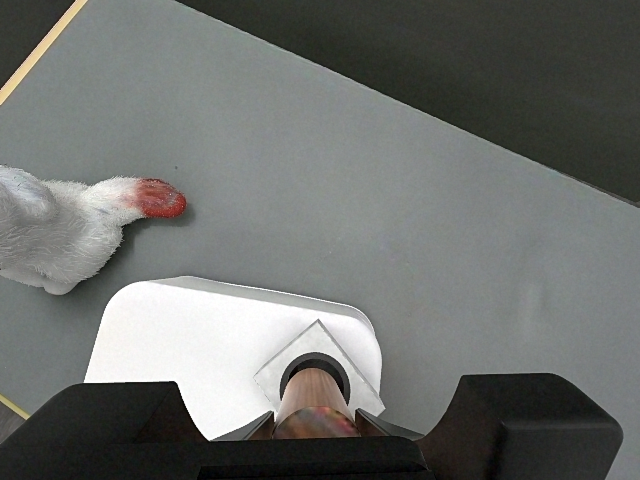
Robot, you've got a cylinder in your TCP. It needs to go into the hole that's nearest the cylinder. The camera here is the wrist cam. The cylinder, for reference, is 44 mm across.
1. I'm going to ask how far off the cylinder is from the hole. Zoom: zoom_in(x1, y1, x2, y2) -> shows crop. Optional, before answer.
zoom_in(220, 300, 400, 480)
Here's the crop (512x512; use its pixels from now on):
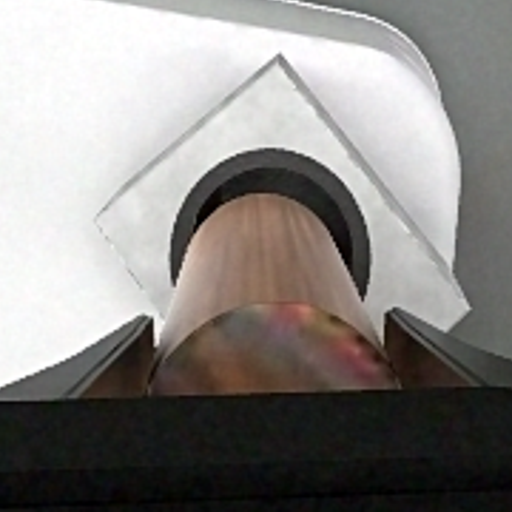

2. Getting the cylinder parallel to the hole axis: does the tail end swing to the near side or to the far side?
far side

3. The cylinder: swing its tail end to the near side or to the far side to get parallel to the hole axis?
far side

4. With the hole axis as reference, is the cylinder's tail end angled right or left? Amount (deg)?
right, 3°

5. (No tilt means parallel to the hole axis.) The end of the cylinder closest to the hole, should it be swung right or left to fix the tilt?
It should be swung right.

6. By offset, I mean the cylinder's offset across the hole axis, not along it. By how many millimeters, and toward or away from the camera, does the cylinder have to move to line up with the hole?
5.7 mm toward the camera.

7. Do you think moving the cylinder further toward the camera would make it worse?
No

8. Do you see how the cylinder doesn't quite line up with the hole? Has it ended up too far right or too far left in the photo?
It's ended up too far left.
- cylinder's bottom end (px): (261, 282)
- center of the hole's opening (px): (270, 255)
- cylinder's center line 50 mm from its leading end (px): (266, 353)
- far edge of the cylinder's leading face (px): (251, 377)
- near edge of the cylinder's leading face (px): (271, 193)
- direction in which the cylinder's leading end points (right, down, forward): [-0.05, 0.29, 0.95]
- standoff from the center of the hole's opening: 3.4 mm
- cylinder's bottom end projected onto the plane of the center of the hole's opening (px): (262, 277)
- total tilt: 7°
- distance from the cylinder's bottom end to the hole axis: 5.8 mm
